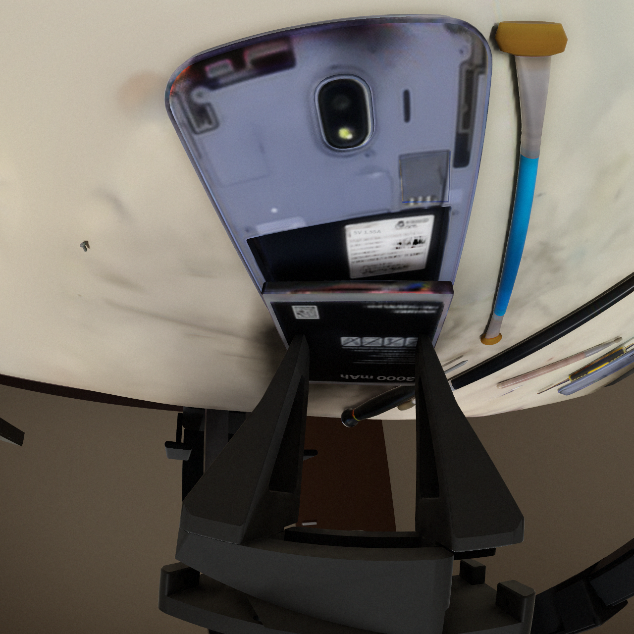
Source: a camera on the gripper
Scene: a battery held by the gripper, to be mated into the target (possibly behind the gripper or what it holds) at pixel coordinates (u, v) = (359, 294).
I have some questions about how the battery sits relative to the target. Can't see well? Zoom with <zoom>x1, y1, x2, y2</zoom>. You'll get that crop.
<zoom>170, 120, 530, 480</zoom>
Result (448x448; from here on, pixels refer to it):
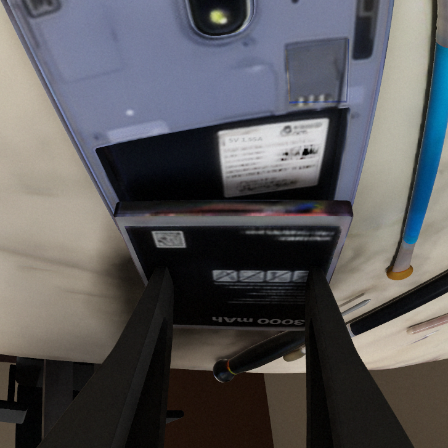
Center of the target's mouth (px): (235, 217)
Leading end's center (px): (235, 274)
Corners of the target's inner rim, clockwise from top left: (92, 148), (352, 106), (321, 261), (161, 286)
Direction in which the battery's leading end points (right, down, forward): [0.09, -0.84, 0.54]
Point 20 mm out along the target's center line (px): (245, 272)
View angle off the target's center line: 55°
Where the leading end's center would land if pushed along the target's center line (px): (231, 244)
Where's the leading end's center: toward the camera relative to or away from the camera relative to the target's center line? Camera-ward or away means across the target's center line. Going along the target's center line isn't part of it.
Away
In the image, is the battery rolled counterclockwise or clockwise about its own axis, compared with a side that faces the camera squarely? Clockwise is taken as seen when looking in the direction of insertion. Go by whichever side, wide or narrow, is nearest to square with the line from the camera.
Counterclockwise
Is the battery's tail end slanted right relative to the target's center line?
No
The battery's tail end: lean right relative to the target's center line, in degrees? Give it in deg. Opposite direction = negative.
-9
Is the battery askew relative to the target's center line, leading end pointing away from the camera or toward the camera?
Away
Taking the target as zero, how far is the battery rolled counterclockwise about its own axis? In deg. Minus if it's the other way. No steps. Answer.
-2
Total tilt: 9°
